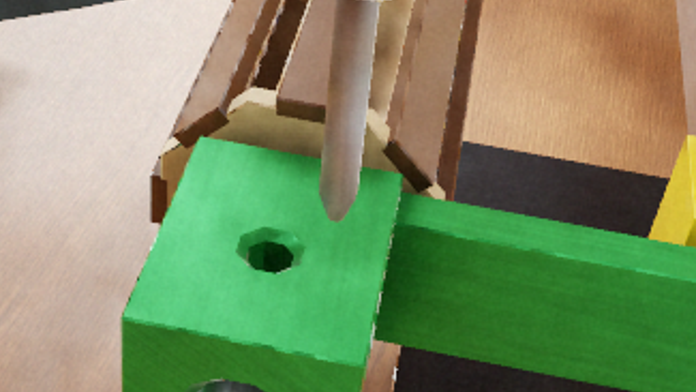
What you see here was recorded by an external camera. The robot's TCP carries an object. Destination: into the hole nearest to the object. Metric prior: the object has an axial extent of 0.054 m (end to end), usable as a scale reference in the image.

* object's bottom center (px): (335, 218)
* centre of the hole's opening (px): (270, 249)
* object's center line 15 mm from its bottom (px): (346, 109)
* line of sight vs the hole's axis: 48 degrees
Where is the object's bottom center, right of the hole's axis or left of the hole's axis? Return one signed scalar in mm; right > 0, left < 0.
+7.1
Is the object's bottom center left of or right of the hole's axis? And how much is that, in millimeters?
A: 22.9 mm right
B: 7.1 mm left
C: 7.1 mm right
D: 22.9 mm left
C
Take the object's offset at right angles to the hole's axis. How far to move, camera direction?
3.4 mm away from the camera.
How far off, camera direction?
3.4 mm too close to the camera.
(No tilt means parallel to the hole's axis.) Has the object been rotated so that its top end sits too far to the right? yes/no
no
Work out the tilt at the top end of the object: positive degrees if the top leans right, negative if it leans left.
-2°
